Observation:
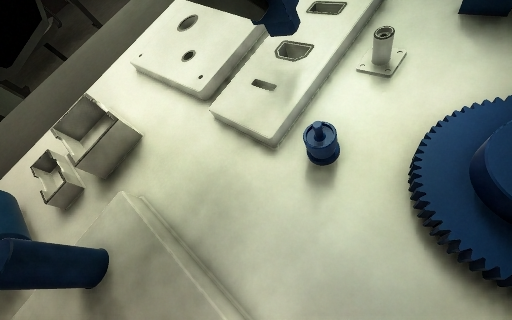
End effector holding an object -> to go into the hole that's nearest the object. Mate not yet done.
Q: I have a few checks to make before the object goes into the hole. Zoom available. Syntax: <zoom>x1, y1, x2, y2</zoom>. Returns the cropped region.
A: <zoom>230, 0, 350, 120</zoom>
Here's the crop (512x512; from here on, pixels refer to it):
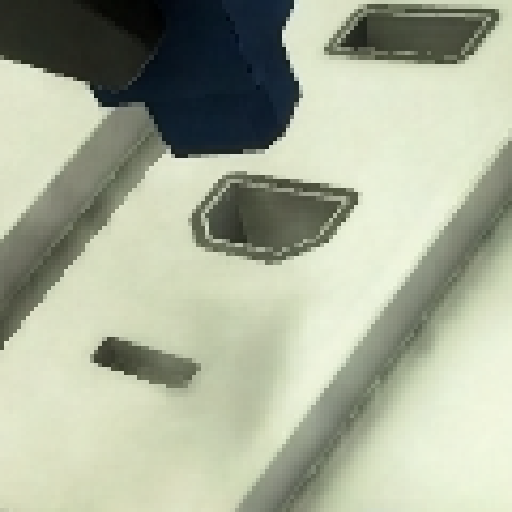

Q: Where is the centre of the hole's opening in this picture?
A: (264, 217)

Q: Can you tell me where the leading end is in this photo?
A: (228, 127)

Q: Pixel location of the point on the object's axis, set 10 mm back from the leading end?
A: (195, 56)

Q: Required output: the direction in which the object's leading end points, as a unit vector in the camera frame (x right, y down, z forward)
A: [0.47, 0.32, 0.82]

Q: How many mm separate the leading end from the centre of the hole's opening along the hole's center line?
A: 15 mm

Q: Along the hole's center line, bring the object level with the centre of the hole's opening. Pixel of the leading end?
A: (258, 232)

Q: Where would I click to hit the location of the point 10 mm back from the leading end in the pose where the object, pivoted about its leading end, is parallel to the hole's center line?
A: (206, 45)

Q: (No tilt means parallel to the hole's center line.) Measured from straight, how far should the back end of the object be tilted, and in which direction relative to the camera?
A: 6°, away from the camera

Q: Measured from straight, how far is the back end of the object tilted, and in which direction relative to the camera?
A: 6°, toward the camera

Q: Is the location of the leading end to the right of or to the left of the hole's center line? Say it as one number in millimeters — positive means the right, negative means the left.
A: -1

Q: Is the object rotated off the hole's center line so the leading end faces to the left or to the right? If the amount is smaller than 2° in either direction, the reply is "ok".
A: Right

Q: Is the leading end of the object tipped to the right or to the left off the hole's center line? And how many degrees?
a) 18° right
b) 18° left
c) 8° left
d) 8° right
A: d

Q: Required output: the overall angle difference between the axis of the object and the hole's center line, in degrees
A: 10°
